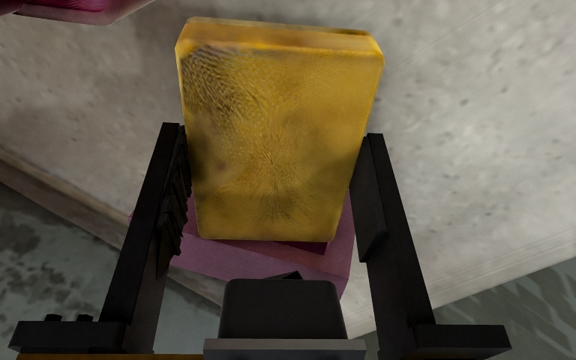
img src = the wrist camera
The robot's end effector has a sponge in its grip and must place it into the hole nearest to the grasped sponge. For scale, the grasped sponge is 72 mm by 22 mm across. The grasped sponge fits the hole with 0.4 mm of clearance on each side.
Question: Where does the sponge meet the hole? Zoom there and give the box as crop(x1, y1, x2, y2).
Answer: crop(80, 0, 400, 320)
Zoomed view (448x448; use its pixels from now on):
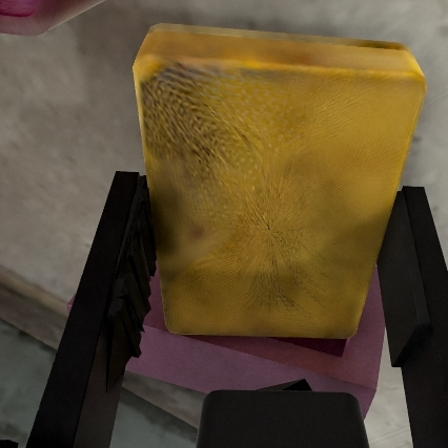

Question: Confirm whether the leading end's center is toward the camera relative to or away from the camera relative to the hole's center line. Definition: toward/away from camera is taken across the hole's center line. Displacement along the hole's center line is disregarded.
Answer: Toward

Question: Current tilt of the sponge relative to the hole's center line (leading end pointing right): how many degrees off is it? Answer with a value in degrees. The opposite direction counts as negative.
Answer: +1

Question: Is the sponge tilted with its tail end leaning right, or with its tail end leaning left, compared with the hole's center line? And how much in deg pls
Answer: Left, 1 degree

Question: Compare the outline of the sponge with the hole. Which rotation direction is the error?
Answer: Counterclockwise

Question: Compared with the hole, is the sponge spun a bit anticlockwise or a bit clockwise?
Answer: anticlockwise

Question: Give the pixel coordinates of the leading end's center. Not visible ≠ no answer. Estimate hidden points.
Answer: (262, 315)

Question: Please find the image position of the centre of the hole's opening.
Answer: (262, 311)

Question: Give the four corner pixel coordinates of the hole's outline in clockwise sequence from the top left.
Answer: (188, 270), (354, 314), (345, 358), (165, 309)

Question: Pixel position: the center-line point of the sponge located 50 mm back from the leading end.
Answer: (270, 218)

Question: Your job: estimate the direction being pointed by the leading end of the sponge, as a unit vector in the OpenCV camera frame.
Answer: [-0.09, 0.73, 0.68]

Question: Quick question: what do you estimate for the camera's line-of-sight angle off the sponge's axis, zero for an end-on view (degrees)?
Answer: 40 degrees

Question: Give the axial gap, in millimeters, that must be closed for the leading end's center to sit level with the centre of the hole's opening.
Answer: 1.3 mm

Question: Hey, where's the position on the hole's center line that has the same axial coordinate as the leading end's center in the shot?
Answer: (262, 309)

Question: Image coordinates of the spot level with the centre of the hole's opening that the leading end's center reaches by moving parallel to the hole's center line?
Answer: (261, 317)

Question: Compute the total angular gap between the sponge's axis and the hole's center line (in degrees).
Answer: 1 degree
